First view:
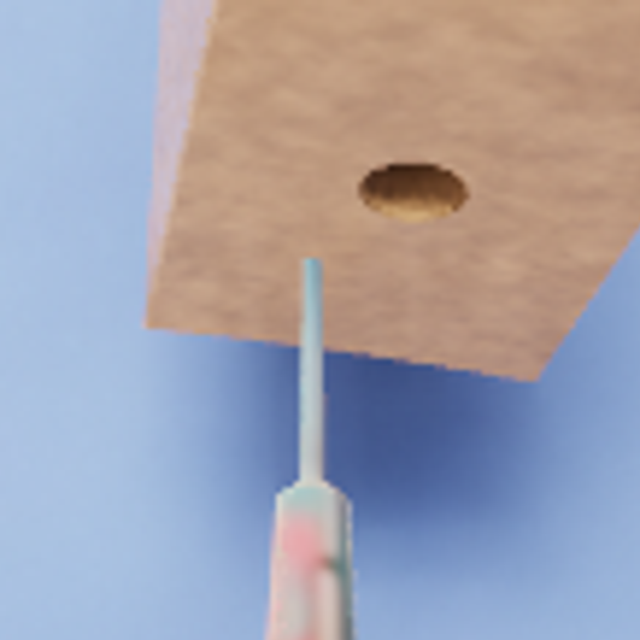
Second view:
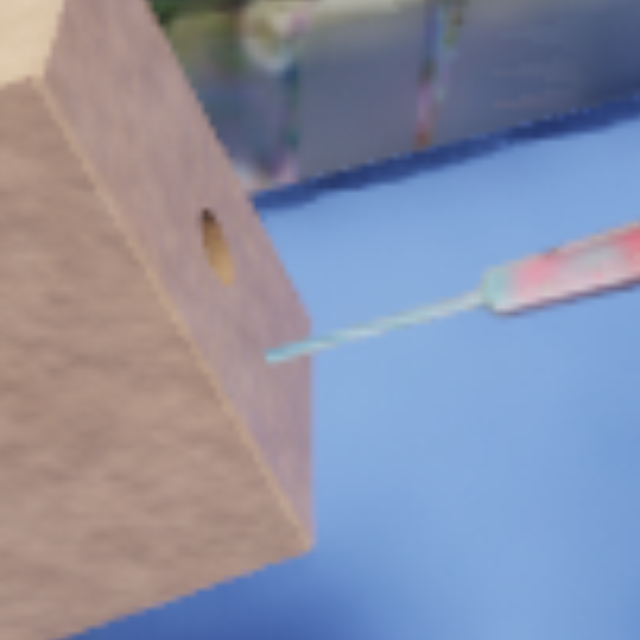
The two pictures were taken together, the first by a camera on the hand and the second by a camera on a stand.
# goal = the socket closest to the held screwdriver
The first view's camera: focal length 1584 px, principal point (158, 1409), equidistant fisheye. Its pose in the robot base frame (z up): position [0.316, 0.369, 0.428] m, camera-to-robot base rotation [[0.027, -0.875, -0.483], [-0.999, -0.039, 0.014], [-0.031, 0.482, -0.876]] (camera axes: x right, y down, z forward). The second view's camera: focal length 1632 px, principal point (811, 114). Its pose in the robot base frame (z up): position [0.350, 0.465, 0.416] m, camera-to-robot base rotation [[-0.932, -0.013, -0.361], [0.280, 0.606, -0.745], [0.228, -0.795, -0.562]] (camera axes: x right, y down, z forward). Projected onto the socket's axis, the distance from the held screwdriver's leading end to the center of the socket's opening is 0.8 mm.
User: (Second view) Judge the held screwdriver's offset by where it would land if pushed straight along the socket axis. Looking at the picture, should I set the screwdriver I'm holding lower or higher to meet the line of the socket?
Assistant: higher
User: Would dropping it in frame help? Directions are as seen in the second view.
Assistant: No
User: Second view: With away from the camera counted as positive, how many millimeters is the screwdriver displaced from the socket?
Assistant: 0.9 mm
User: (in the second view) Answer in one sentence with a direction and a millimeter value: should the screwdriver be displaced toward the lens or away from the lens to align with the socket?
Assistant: It should be displaced 0.9 mm toward the lens.
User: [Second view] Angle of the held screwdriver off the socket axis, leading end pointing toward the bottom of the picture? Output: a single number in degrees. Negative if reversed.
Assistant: -3.5
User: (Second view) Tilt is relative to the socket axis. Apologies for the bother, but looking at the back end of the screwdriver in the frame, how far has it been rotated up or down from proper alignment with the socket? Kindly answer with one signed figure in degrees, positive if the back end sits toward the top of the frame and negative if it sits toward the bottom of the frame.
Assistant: -3.5°
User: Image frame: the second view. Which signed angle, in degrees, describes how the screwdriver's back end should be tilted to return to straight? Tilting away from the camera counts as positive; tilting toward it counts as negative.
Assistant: -4.1°
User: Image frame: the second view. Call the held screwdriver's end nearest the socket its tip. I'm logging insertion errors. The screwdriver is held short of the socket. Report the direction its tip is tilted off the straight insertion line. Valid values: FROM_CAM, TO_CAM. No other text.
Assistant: TO_CAM
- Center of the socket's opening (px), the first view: (413, 191)
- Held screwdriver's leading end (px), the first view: (312, 262)
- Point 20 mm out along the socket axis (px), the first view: (420, 432)
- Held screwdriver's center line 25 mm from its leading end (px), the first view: (312, 576)
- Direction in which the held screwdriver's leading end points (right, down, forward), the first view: [0.02, -0.99, -0.17]
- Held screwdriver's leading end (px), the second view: (266, 357)
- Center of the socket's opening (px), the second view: (216, 247)
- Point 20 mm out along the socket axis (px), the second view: (447, 170)
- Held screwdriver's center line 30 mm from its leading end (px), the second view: (613, 261)
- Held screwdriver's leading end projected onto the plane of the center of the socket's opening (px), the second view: (257, 360)
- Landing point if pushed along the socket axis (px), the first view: (312, 254)
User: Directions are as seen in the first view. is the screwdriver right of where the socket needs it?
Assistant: no
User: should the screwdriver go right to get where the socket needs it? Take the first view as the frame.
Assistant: yes
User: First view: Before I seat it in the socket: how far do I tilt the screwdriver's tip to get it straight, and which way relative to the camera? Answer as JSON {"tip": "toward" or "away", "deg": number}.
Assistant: {"tip": "away", "deg": 5.4}
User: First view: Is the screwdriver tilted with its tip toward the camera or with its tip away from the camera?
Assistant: It's tilted 5.4° with its tip toward the camera.
